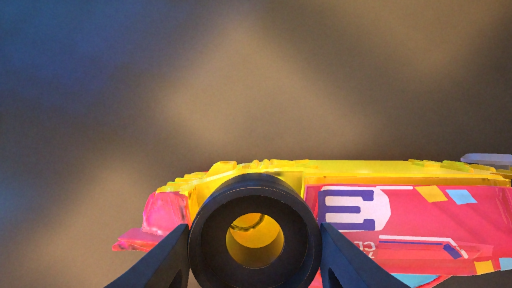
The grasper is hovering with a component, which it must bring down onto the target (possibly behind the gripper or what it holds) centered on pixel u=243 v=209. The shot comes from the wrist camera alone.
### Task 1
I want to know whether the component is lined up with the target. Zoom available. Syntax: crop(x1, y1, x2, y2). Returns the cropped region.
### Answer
crop(170, 130, 320, 280)
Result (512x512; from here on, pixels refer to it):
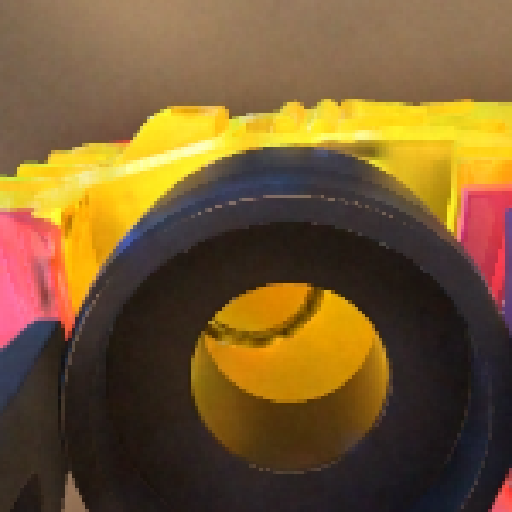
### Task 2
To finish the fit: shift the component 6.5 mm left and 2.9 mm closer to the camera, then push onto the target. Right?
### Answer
Not yet. Swing the component's tail end 6° left and 6° closer to the camera, pivoting on its leading end. Then make that move, and slide it straight on.
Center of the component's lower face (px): [289, 319]
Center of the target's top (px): [249, 272]
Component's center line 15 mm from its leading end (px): [289, 377]
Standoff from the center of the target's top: 4.3 mm
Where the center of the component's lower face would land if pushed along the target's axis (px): [291, 309]
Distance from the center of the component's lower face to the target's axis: 7.1 mm
